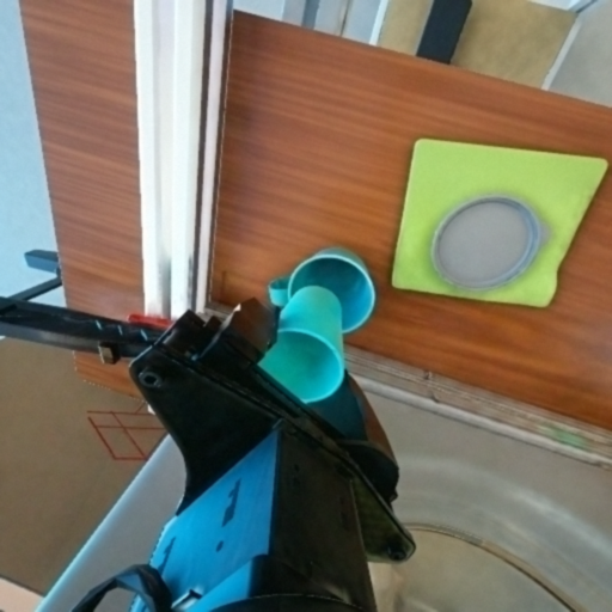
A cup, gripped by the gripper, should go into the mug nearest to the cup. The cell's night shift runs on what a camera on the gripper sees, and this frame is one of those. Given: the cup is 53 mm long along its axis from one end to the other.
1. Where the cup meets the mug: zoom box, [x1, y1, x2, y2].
[250, 230, 440, 420]
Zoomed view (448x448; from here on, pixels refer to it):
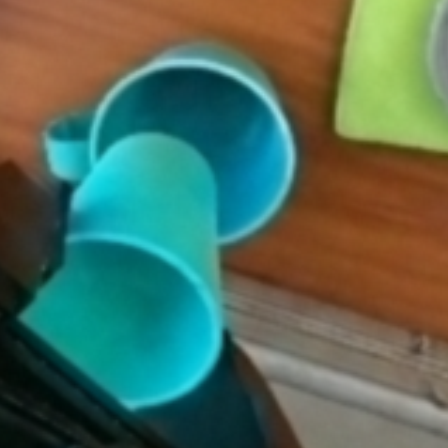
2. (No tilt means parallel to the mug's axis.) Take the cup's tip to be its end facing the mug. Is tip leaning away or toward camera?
toward
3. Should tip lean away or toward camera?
away
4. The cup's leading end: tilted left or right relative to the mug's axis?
left
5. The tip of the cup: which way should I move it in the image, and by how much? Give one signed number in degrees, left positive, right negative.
-2°
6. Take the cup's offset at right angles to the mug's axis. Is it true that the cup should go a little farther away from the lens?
Yes
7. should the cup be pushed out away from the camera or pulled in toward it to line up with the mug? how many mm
pushed out away from the camera, 3.8 mm
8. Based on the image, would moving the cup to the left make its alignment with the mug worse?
Yes
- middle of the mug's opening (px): (189, 159)
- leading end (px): (155, 185)
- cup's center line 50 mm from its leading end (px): (113, 316)
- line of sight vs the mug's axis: 26 degrees
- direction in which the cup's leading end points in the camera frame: [0.19, -0.49, 0.85]
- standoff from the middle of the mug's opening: 27.8 mm
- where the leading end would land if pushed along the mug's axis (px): (172, 141)
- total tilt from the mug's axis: 3 degrees
